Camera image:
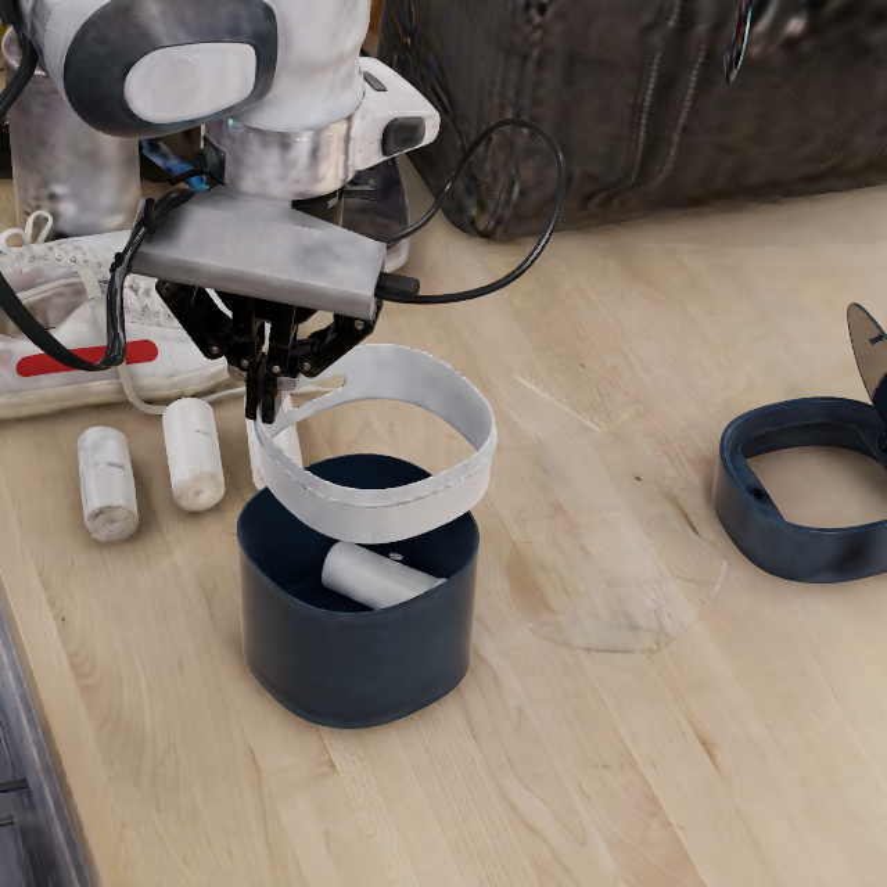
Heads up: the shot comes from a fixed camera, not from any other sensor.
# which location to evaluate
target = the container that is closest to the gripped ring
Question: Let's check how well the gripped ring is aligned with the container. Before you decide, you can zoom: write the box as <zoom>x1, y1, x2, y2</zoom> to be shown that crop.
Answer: <zoom>180, 270, 600, 690</zoom>
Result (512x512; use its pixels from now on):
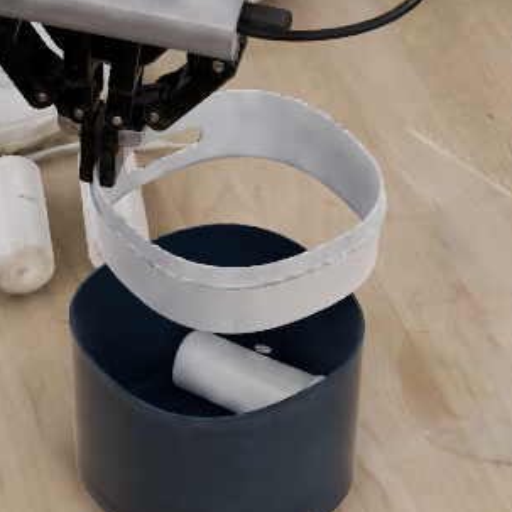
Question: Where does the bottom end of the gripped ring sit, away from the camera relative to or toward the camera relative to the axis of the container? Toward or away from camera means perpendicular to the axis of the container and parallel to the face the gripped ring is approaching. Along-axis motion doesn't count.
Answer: Away
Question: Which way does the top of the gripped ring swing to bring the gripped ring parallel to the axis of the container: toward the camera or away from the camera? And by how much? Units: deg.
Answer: Toward, 1°
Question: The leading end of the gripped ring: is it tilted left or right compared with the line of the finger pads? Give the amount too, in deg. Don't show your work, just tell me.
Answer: Right, 3°
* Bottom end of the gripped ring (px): [236, 242]
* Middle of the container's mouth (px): [216, 318]
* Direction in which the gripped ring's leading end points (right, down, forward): [-0.05, 0.78, 0.63]
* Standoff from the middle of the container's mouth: 20.4 mm
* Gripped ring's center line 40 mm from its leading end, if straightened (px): [237, 178]
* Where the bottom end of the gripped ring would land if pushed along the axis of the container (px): [235, 273]
